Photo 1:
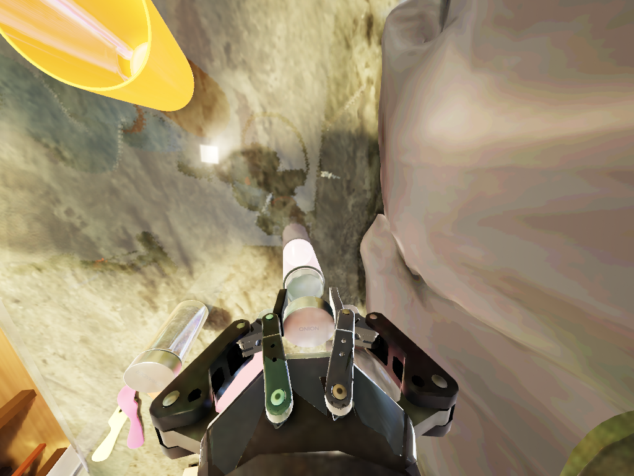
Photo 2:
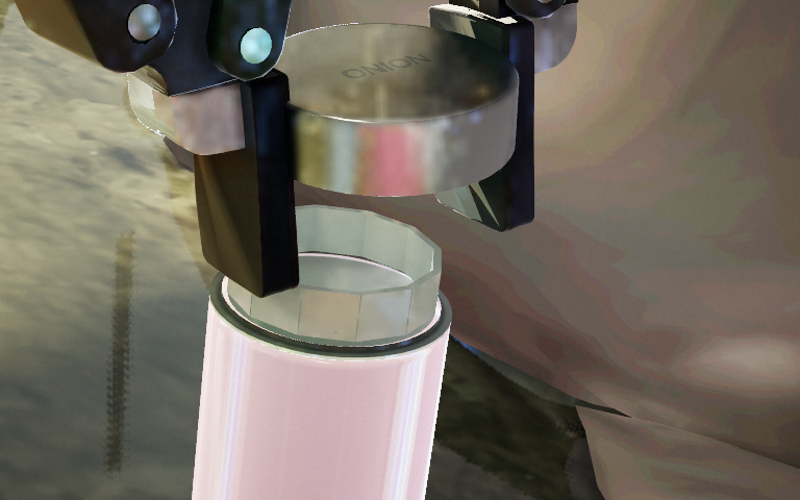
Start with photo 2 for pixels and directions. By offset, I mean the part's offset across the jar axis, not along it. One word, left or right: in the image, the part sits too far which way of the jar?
right
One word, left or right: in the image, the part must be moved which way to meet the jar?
left
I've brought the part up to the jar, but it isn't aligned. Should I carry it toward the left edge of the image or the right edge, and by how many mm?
The left edge, 5.4 mm
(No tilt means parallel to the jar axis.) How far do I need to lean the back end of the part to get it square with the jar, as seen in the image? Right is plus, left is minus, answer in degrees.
5°
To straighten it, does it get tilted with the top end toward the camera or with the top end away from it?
Top away
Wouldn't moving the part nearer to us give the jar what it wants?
No
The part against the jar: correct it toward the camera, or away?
away
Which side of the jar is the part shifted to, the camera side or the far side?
The camera side, 8.1 mm.
